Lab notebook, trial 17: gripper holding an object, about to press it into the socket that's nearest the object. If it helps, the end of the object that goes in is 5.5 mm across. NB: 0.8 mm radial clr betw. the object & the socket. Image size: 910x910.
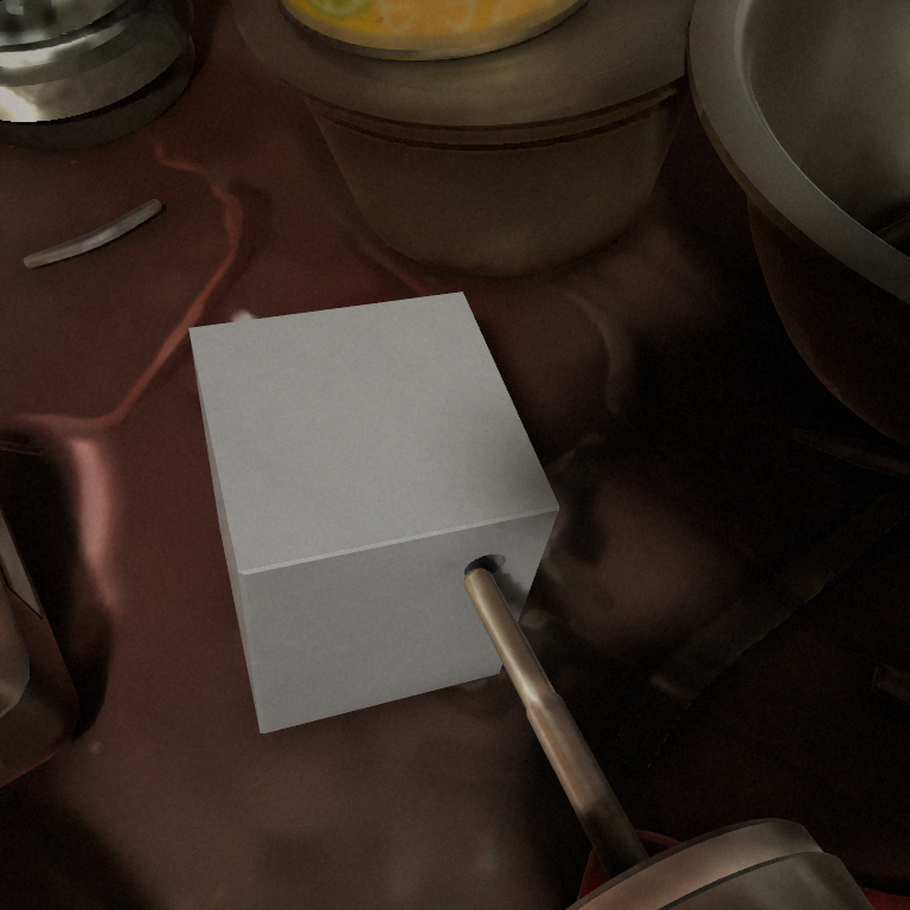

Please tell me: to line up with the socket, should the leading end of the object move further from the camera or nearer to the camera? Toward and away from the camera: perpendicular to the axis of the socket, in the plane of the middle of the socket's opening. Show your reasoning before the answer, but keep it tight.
Leading end at (475, 576), socket at (484, 566)
Gap along the axis ≈ 4.3 mm
Pushed straight in, it lands at (466, 553)
Its miss has a component of 18.2 px nearer to the camera
Scale that way ≈ 2.81 px/mm
Offset = 18.2 / 2.81 = 6.5 mm
So: Further
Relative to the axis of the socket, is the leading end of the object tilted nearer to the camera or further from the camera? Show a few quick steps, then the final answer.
If it were straight, the object would be seen about 64° from end-on
It's seen about 56° from end-on
Its back end leans 64 - 56 = 8° nearer to the camera, so its leading end points further from the camera
So: Further
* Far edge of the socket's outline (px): (488, 575)
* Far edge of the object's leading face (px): (478, 584)
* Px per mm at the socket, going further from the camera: 2.7
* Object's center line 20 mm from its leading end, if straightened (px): (518, 693)
